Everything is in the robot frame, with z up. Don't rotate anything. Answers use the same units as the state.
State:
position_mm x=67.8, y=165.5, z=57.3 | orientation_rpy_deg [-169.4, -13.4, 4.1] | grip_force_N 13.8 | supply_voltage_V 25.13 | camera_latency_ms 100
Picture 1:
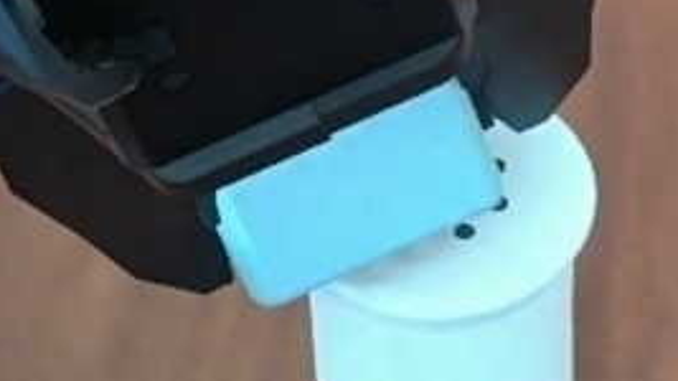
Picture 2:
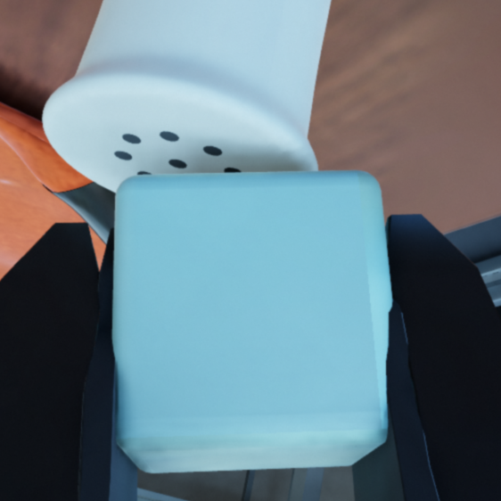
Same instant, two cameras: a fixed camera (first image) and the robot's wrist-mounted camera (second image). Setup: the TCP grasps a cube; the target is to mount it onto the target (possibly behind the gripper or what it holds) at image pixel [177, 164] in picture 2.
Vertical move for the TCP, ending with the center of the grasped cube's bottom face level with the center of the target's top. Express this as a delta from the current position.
x=0.0, y=0.0, z=-3.2
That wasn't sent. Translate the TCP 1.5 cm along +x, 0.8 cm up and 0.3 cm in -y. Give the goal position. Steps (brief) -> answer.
Now at x=67.8, y=165.5, z=57.3
Move by x=15.0, y=-3.0, z=8.0
x: 67.8 + 15.0 = 82.8
y: 165.5 - 3.0 = 162.5
z: 57.3 + 8.0 = 65.3
So: x=82.8, y=162.5, z=65.3
